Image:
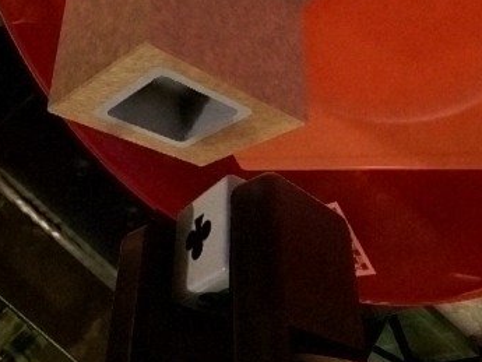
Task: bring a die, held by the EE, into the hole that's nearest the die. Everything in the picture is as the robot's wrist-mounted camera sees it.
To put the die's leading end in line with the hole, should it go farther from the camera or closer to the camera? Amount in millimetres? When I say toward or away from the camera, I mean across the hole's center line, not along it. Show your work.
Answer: Leading end at (239, 207), hole at (172, 112)
Gap along the axis ≈ 15.3 mm
Pushed straight in, it lands at (239, 125)
Its miss has a component of 10.5 px farther from the camera
Scale that way ≈ 2.62 px/mm
Offset = 10.5 / 2.62 = 4.0 mm
Answer: Closer, 4.0 mm
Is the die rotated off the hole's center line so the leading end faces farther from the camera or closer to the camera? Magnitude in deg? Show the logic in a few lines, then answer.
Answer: Leading end at (239, 207)
10 mm back along its center line: (239, 264)
If it were straight, that would be at (239, 268)
The difference has a component of 3.0 px closer to the camera
At about 1.44 px/mm, that's 3.0 / 1.44 = 2.1 mm
Its rear end leans asin(2.1 / 10) = 12° that way, so its leading end points farther from the camera
Answer: Farther, 12°
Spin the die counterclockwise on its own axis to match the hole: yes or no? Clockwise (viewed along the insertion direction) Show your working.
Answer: Across its leading end, its midline runs from (199, 190) to (276, 223)
Matched to the hole, that would run from (202, 188) to (273, 224)
So it's rolled about 6° counterclockwise
Answer: No
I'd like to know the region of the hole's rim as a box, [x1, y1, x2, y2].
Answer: [100, 74, 244, 142]
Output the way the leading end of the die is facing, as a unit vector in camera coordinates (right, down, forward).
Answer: [0.01, -0.78, 0.62]
